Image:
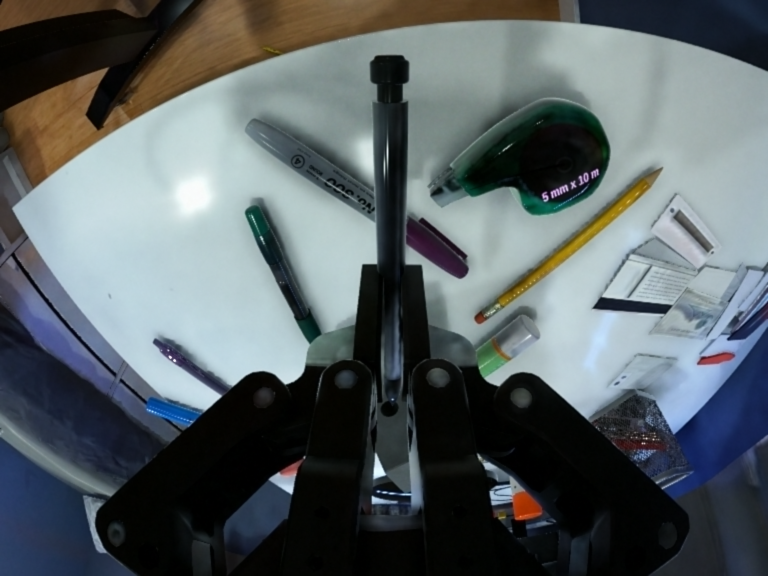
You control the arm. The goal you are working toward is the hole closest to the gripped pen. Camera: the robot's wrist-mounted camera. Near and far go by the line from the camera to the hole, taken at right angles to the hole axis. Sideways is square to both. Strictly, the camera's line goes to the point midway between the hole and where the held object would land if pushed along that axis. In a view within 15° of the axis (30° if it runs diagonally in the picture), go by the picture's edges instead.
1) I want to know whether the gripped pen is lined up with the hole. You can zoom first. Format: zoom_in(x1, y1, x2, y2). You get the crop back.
zoom_in(340, 340, 440, 440)
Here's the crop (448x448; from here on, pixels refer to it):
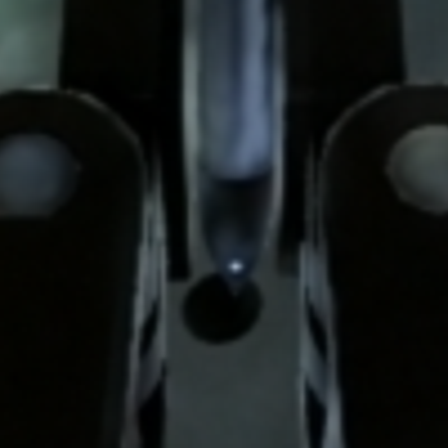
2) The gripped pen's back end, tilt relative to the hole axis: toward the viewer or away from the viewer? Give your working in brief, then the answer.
Leading end at (236, 287)
30 mm back along its center line: (235, 133)
If it were straight, that would be at (155, 140)
The difference has a component of 26.5 px toward the viewer
At about 8.5 px/mm, that's 26.5 / 8.5 = 3.1 mm
Its back end leans asin(3.1 / 30) = 6° that way, so its leading end points away from the viewer
=> Toward
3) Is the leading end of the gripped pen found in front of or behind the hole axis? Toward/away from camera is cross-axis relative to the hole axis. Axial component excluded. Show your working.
Leading end at (236, 287), hole at (221, 307)
Gap along the axis ≈ 10.5 mm
Pushed straight in, it lands at (259, 329)
Its miss has a component of 37.9 px toward the viewer
Scale that way ≈ 7.38 px/mm
Offset = 37.9 / 7.38 = 5.1 mm
=> In front
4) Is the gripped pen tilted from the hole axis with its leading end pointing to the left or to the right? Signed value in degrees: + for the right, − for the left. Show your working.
Leading end at (236, 287)
30 mm back along its center line: (235, 133)
If it were straight, that would be at (155, 140)
The difference has a component of 72.6 px to the right
At about 10.73 px/mm, that's 72.6 / 10.73 = 6.8 mm
Its back end leans asin(6.8 / 30) = 13° that way, so its leading end points to the left
=> -13
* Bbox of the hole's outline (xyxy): [181, 270, 262, 344]
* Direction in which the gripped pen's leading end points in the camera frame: [0.02, 0.75, 0.67]
